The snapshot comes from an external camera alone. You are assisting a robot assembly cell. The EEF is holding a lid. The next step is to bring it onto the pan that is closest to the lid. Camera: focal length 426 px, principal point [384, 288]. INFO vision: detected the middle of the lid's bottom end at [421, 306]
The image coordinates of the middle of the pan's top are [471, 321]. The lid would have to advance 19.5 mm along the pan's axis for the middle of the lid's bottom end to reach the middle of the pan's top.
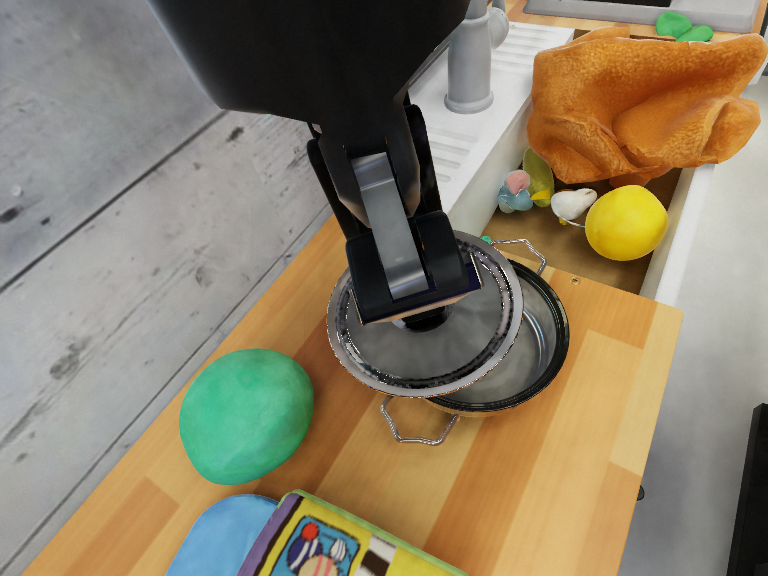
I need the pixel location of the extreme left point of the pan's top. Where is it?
[380, 324]
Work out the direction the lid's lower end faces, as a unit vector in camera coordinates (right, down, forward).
[0.23, 0.56, 0.79]
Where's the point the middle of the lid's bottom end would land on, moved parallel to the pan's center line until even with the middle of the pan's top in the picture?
[423, 325]
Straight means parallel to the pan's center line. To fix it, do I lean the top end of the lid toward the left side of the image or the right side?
Right side
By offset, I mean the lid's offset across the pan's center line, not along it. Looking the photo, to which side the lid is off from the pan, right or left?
Left
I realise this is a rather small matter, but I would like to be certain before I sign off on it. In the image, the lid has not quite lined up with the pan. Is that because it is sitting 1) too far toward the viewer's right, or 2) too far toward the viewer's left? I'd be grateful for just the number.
2
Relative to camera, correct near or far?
Far
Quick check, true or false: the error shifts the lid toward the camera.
True
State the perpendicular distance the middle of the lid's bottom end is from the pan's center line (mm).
26.1 mm
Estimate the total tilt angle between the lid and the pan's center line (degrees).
5°
